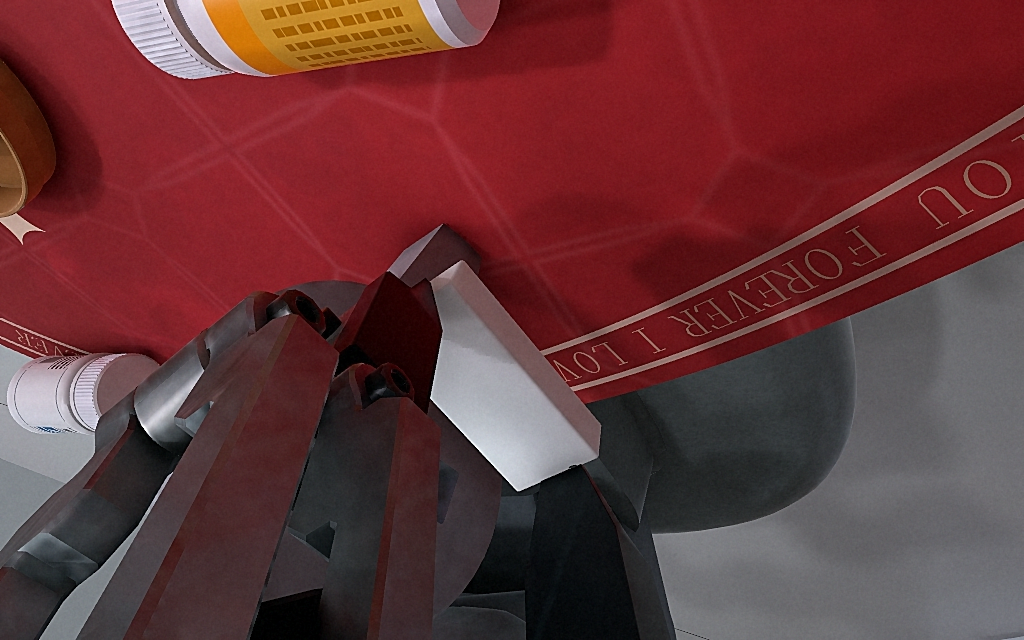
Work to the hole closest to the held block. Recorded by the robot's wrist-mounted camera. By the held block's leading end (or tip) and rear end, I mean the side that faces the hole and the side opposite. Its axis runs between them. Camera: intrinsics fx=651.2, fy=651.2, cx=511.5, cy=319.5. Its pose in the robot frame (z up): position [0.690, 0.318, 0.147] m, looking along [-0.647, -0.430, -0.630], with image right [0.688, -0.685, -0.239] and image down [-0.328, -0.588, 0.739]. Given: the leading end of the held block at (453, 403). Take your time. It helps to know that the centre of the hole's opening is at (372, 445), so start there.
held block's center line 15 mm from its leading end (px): (505, 375)
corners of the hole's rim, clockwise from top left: (295, 359), (460, 473), (442, 525), (264, 412)
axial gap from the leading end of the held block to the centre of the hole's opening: 27.9 mm
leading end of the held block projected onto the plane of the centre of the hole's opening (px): (383, 430)
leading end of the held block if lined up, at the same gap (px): (442, 419)
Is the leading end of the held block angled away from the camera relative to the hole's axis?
no
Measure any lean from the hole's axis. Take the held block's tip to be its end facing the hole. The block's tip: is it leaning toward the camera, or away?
toward
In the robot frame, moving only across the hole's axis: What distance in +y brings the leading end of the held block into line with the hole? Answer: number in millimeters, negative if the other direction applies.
+1.2
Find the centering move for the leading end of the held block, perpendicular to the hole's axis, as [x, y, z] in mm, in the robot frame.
[0.0, 1.2, 5.2]
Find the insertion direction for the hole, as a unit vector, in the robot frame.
[-1.00, 0.00, 0.00]
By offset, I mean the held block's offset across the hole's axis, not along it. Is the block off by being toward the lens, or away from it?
Away from the lens, 4.6 mm.
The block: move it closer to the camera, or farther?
Closer
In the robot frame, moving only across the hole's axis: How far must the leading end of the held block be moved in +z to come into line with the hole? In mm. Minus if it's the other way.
+5.2
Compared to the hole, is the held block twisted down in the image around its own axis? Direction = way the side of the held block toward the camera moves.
no
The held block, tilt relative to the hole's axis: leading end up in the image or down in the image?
down
